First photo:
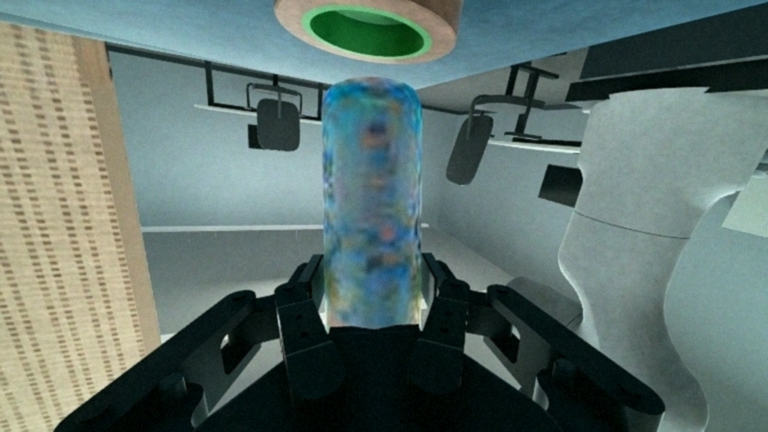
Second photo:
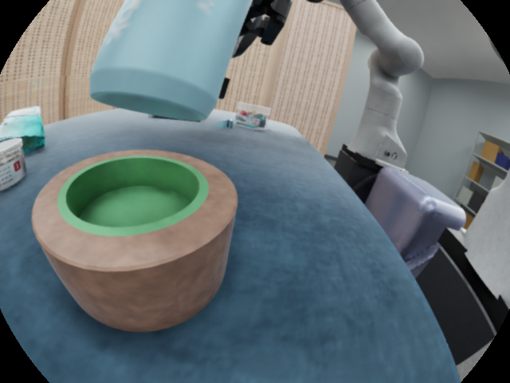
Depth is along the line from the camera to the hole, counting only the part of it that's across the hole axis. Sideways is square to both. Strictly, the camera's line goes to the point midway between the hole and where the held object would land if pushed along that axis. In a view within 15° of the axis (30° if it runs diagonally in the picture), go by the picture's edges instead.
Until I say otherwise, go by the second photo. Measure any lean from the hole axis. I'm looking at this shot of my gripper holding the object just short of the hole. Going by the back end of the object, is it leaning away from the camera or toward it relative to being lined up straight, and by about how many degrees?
Away from the camera, 12°
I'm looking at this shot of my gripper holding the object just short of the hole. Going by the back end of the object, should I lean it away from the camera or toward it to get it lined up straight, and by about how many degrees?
Toward the camera, 12°
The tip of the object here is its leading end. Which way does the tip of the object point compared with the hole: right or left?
Left
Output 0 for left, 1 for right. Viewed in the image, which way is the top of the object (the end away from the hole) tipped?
1
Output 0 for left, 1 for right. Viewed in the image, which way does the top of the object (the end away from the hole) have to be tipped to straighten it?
0
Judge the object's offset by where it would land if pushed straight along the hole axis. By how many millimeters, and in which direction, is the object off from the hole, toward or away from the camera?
4 mm away from the camera
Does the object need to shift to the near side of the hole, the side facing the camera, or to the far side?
near
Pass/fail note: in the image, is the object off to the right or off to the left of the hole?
Off to the right
